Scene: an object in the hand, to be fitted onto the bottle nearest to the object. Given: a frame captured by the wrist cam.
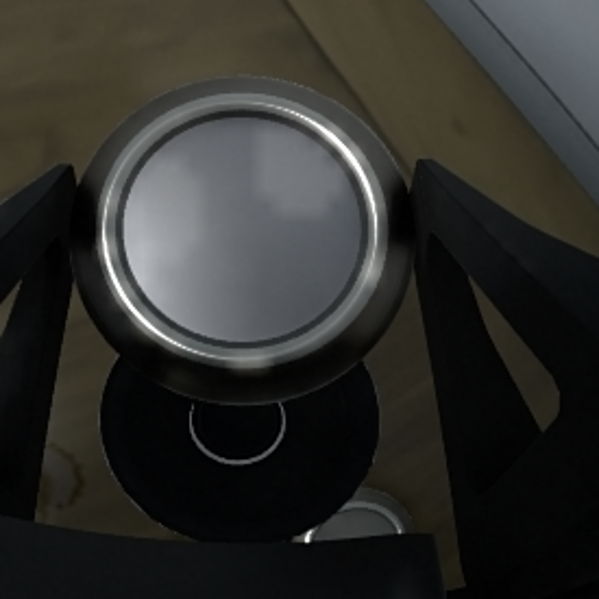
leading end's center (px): (242, 238)
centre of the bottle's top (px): (241, 420)
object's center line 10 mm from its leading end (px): (242, 227)
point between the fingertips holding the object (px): (242, 192)
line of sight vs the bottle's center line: 4°
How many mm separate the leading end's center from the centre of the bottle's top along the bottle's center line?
Unclear when looking along the axis: probably 21 to 35 mm. A look from the side would settle it.
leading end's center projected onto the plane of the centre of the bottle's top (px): (234, 271)
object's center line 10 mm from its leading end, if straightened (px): (246, 221)
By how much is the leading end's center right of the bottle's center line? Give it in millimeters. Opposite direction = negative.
-1.8
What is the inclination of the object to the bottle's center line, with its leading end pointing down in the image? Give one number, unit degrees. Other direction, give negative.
-6
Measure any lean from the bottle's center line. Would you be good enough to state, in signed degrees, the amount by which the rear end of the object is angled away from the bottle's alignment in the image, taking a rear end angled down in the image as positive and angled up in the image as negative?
+6°
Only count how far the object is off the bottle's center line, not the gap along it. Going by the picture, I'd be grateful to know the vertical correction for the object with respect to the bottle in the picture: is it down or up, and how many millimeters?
Down, 34.7 mm
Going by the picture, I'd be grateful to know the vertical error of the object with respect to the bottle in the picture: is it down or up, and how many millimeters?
Up, 34.7 mm
